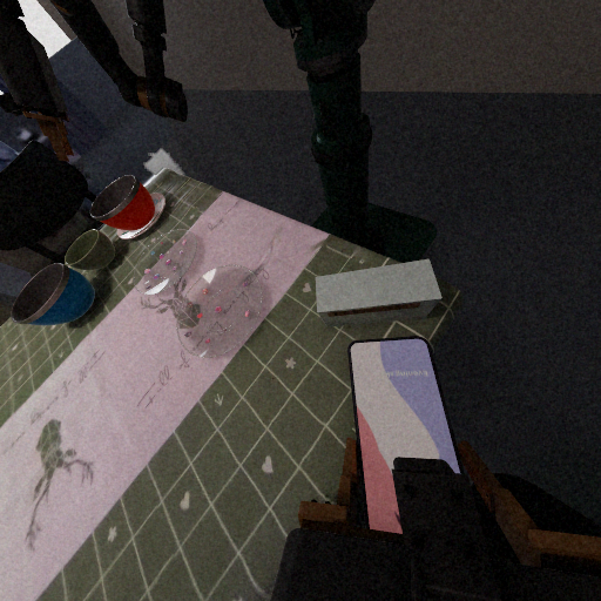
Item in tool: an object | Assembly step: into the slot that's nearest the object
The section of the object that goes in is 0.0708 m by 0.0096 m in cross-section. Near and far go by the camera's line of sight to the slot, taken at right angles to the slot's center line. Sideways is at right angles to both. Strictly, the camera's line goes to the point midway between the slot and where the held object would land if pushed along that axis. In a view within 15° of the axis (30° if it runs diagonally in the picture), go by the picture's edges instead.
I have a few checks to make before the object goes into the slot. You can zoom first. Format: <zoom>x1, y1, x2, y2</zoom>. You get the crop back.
<zoom>270, 240, 510, 480</zoom>
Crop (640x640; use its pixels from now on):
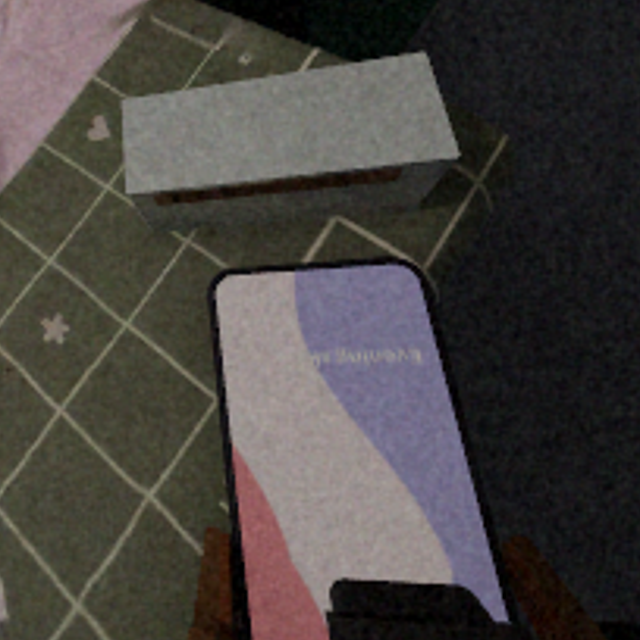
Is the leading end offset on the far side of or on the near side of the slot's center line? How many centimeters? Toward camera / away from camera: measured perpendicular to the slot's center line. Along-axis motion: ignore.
Hard to tell from this view: somewhere between 0.4 cm to the near side and 1.0 cm to the far side. I'd look again from closer, or from another side.
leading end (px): (306, 264)
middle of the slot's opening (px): (270, 188)
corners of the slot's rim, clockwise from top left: (170, 194), (381, 171), (375, 182), (174, 203)
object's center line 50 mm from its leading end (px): (334, 419)
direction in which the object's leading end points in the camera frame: [-0.01, -0.92, 0.40]
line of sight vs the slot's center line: 70.3°
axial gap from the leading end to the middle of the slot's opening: 2.7 cm
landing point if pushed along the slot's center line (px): (293, 191)
